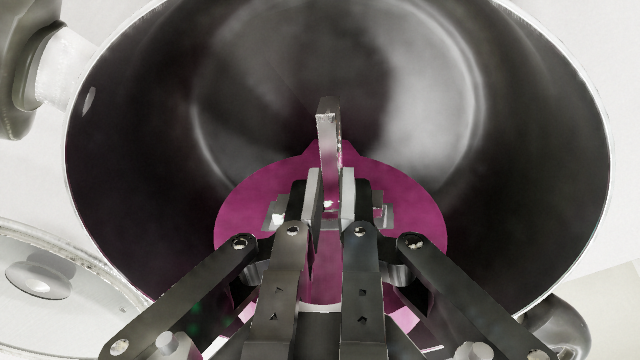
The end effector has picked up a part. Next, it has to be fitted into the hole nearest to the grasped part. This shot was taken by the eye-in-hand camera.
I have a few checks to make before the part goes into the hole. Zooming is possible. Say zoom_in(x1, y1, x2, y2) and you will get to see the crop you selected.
zoom_in(220, 50, 470, 300)
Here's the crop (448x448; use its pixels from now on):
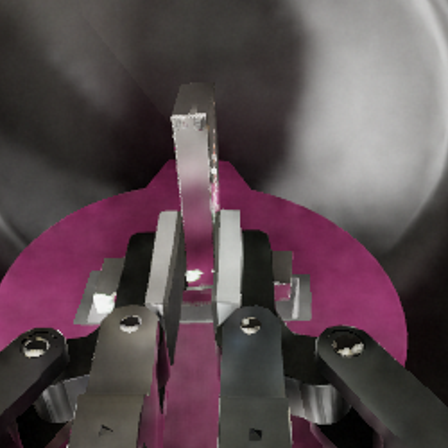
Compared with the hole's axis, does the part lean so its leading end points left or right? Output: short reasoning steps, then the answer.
Leading end at (196, 290)
50 mm back along its center line: (181, 160)
If it were straight, that would be at (199, 146)
The difference has a component of 17.3 px left
At about 4.07 px/mm, that's 17.3 / 4.07 = 4.3 mm
Its tail end leans asin(4.3 / 50) = 5° that way, so its leading end points right
Final answer: right
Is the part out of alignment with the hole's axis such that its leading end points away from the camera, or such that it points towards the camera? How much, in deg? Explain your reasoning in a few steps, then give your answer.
If it were straight, the part would be seen about 46° from end-on
It's seen about 39° from end-on
Its tail end leans 46 - 39 = 7° towards the camera, so its leading end points away from the camera
Final answer: 7 degrees away
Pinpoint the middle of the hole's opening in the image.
(196, 298)
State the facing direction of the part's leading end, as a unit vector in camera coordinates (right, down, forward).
[0.09, 0.70, 0.71]
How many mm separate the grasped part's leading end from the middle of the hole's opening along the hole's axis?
3.3 mm
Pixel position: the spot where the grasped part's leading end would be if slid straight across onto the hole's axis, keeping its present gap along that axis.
(196, 291)
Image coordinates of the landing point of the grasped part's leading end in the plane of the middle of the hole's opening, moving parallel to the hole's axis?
(196, 298)
